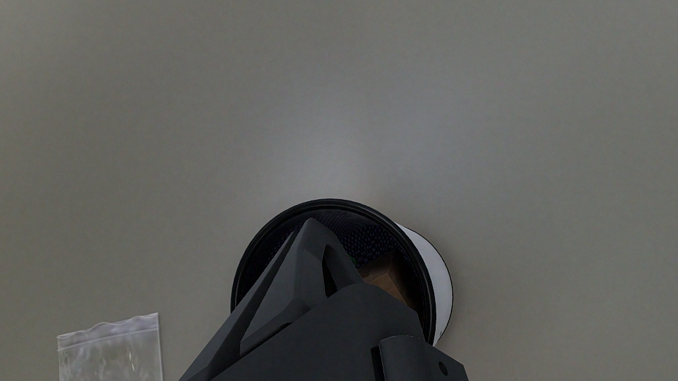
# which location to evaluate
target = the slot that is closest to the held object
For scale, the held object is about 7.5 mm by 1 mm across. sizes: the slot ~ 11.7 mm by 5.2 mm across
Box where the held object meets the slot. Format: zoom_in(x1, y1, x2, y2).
zoom_in(300, 230, 400, 330)
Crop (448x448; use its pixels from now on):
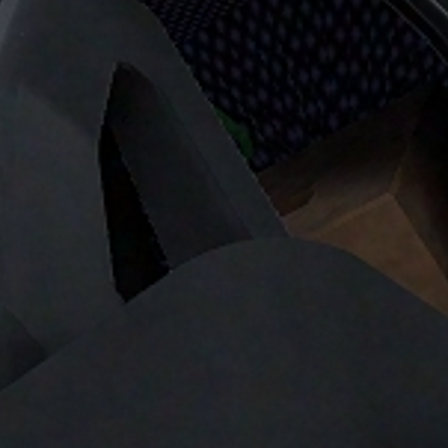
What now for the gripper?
Swing the held object's tail end 16° right and 18° farther from the camera, pivoting on its leading end. Roll it 11° counterclockwise, as seen from its tail end. Shift the held object 4.0 mm farther from the camera. Then guide it straight in.
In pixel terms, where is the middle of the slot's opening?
[267, 217]
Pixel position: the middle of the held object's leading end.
[240, 166]
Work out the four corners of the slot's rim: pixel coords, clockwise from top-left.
[226, 230], [320, 181], [310, 202], [213, 252]
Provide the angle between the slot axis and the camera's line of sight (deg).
76°
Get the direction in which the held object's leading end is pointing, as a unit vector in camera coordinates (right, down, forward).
[0.70, 0.63, 0.34]
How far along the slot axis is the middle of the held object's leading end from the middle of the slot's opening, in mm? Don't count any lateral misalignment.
6.5 mm
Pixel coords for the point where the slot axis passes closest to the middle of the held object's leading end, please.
[232, 162]
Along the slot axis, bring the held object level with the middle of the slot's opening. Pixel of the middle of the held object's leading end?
[276, 222]
